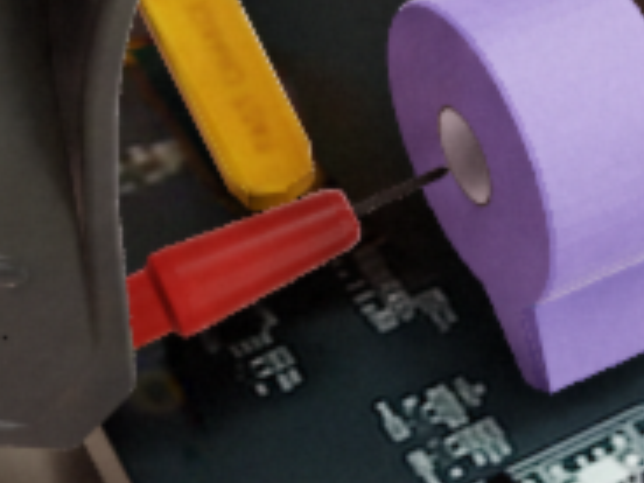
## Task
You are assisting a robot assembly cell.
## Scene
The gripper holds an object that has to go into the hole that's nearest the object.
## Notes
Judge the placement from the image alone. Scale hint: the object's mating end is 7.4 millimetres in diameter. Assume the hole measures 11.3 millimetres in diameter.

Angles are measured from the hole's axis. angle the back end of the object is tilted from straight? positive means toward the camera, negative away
-9°

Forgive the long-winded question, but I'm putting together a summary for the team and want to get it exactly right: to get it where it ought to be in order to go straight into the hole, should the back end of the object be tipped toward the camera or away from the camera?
Toward

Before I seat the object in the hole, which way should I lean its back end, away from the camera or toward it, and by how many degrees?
Toward the camera, by 9 degrees.

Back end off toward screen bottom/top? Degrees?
Toward screen bottom, 2°

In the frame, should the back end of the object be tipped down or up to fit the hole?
up

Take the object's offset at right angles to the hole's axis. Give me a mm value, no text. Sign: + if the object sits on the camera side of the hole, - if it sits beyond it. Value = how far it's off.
-2

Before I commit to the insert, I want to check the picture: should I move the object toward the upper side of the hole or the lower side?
Move it toward the upper side in the picture.
